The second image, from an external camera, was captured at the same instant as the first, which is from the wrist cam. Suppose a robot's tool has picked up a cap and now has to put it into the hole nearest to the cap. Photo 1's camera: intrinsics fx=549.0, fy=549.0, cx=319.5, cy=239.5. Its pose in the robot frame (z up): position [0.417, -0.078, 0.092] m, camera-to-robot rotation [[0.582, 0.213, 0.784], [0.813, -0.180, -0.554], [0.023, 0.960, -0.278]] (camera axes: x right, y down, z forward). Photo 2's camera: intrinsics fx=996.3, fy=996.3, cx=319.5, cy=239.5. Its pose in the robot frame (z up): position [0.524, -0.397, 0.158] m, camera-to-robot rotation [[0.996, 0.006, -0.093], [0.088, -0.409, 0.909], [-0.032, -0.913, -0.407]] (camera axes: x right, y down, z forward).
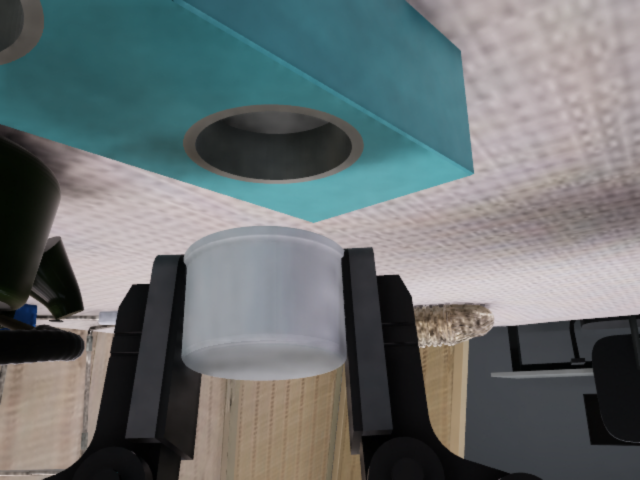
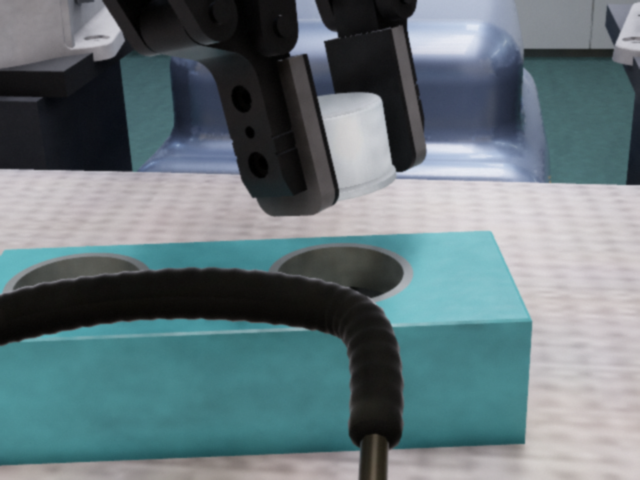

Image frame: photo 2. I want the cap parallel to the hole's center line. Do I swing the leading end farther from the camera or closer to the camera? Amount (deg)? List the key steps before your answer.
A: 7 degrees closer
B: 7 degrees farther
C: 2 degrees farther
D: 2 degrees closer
Leading end at (332, 185)
20 mm back along its center line: (320, 111)
If it were straight, that would be at (330, 112)
The difference has a component of 2.7 px farther from the camera
At about 1.13 px/mm, that's 2.7 / 1.13 = 2.4 mm
Its tail end leans asin(2.4 / 20) = 7° that way, so its leading end points closer to the camera
Answer: B
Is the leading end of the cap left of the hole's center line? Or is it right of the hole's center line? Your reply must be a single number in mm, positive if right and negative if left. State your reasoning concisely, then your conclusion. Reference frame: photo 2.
Leading end at (332, 185), hole at (340, 272)
Gap along the axis ≈ 26.0 mm
Pushed straight in, it lands at (335, 274)
Its miss has a component of 5.1 px left
Scale that way ≈ 3.64 px/mm
Offset = 5.1 / 3.64 = 1.4 mm
Answer: -1.4
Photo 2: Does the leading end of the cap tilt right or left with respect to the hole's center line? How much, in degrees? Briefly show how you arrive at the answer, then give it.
Leading end at (332, 185)
20 mm back along its center line: (320, 111)
If it were straight, that would be at (330, 112)
The difference has a component of 9.7 px left
At about 3.9 px/mm, that's 9.7 / 3.9 = 2.5 mm
Its tail end leans asin(2.5 / 20) = 7° that way, so its leading end points right
Answer: Right, 7 degrees
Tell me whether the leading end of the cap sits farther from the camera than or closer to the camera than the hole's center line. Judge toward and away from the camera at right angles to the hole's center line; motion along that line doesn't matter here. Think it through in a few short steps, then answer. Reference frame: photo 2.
Photo 2: leading end at (332, 185), hole at (340, 272)
Photo 1: leading end at (266, 262), hole at (274, 150)
Let g be the gap along the axis, d the offset away from photo 2's camera, and s the offset to the right in photo 2
s ≈ -1.4 mm
In photo 2 it looks 23.0 mm out along the axis: 0.9 g + 0.44 d = 23.0
In photo 1 it looks 23.3 mm out along the axis: 0.9 g - 0.3 d + 0.3 s = 23.3
Solving: g = 26.0 mm, d = -1.0 mm
Answer: Closer
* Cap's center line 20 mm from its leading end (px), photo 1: (265, 356)
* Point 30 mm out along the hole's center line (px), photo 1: (274, 281)
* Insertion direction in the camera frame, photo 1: [-0.02, -0.96, 0.28]
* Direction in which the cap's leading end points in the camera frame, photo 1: [-0.03, -0.90, 0.44]
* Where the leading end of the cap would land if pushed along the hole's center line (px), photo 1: (267, 149)
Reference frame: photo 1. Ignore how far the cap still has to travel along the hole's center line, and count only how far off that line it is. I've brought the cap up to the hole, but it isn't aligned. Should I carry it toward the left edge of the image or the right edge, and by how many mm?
The right edge, 1.6 mm
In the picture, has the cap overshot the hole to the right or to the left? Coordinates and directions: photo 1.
It has overshot to the left.
